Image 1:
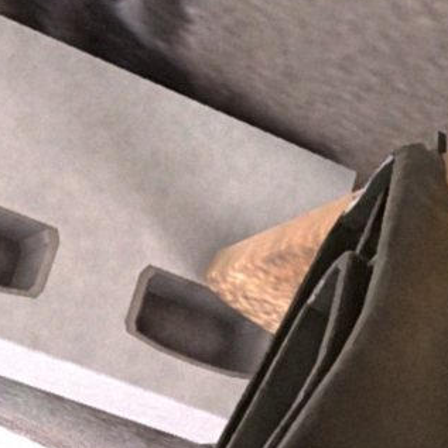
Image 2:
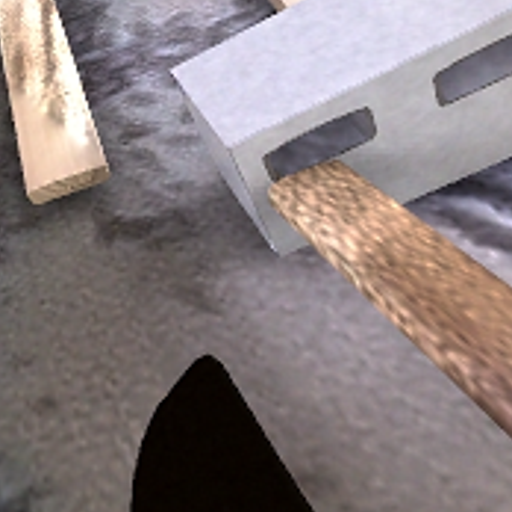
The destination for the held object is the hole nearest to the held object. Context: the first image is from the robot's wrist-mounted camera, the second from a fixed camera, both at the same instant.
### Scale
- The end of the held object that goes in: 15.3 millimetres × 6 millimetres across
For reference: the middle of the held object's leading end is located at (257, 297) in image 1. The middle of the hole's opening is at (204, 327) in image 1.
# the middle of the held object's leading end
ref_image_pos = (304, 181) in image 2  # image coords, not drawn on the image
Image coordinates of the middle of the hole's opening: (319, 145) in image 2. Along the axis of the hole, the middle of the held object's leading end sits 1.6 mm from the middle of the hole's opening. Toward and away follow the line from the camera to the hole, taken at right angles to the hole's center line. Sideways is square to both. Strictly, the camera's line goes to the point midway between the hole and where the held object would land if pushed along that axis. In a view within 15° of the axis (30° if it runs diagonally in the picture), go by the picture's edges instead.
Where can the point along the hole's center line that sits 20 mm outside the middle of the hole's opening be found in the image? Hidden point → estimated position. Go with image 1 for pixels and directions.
(273, 312)

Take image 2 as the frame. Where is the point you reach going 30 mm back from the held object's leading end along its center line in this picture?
(435, 292)

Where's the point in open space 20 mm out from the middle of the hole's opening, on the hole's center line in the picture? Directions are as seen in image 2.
(390, 221)

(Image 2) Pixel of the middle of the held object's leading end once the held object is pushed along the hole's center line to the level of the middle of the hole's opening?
(299, 176)

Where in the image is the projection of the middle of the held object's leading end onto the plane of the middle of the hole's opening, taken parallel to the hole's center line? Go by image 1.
(252, 298)

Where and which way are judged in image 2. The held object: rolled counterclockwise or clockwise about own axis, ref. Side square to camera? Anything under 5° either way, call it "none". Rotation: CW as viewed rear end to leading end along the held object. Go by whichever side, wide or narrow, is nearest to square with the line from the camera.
Clockwise

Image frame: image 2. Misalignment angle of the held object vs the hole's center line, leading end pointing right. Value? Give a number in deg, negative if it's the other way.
-8

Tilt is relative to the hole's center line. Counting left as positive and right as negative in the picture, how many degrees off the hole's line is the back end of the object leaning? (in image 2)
-8°

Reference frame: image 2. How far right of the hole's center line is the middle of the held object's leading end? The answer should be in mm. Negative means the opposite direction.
-6

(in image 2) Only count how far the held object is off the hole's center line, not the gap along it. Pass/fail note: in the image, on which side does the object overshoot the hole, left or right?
Left

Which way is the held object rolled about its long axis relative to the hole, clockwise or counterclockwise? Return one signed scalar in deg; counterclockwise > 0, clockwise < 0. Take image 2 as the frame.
-14

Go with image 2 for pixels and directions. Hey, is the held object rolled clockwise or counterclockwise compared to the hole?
Clockwise

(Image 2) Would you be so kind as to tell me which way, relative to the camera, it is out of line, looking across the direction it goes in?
Away from the camera

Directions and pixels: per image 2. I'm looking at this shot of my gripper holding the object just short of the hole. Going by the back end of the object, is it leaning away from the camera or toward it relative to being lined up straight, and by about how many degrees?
Toward the camera, 2°

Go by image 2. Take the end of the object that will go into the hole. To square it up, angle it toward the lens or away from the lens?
Toward the lens

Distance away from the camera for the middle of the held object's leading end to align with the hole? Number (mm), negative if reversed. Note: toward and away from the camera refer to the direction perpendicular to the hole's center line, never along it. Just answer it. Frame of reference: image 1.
-7

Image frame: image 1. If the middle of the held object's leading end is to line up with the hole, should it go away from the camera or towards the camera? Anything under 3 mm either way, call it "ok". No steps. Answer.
Towards
